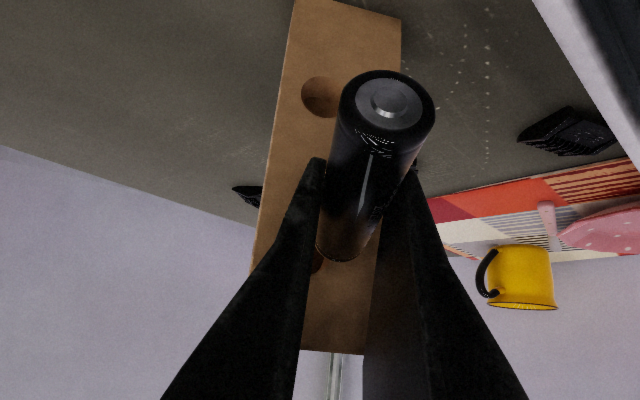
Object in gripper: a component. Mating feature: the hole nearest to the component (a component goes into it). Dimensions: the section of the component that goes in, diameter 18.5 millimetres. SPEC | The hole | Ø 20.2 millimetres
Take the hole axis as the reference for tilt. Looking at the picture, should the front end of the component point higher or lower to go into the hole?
higher
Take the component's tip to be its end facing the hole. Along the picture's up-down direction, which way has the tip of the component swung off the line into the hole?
Downward
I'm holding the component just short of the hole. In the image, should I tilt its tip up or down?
Up
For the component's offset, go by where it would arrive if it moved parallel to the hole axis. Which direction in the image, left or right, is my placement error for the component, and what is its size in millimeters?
Right, 10 mm
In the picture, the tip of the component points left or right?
right
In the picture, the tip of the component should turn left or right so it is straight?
left
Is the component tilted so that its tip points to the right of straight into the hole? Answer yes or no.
yes
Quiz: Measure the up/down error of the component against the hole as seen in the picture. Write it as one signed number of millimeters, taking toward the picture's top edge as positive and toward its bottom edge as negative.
+2 mm
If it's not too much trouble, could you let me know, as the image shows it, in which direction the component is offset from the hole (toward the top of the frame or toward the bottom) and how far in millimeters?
Toward the top of the frame, 2 mm
